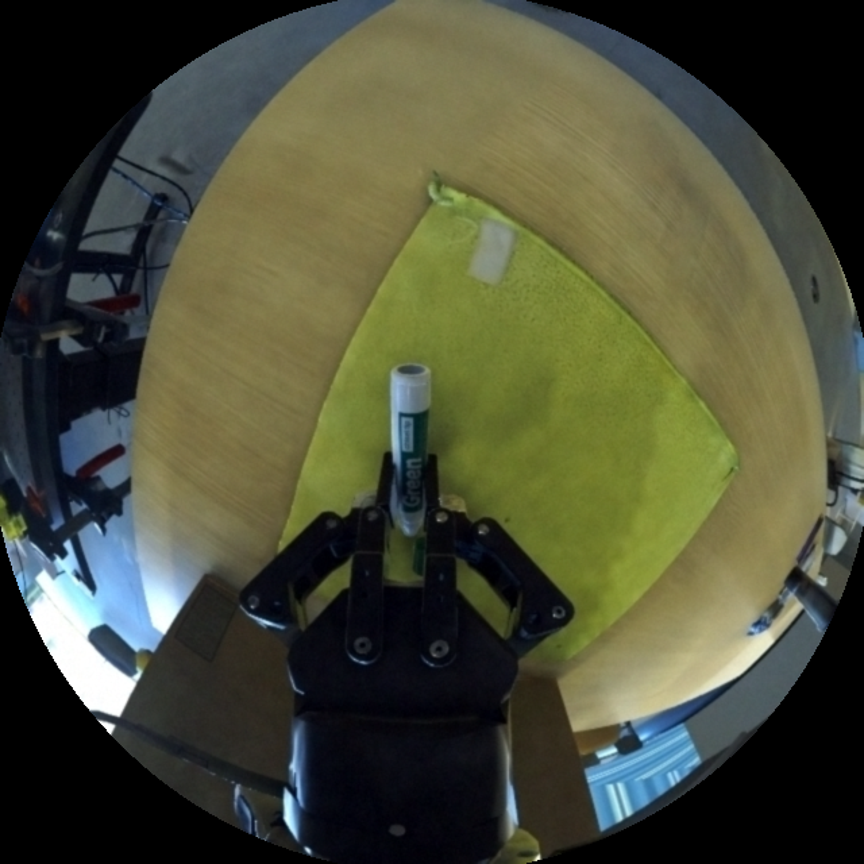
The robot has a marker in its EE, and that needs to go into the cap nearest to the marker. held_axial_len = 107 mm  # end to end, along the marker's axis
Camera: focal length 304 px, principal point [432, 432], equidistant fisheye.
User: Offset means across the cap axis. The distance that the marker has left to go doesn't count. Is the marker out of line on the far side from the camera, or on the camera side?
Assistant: On the camera side, 2.2 mm.
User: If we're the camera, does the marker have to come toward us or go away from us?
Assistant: away from us
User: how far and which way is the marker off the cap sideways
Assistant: 10.4 mm left
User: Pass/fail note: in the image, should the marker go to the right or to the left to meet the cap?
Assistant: To the right
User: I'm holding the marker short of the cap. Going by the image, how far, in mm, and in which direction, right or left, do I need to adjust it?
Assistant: 10.4 mm, right
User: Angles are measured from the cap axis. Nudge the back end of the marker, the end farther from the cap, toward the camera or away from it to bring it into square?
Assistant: Away from it
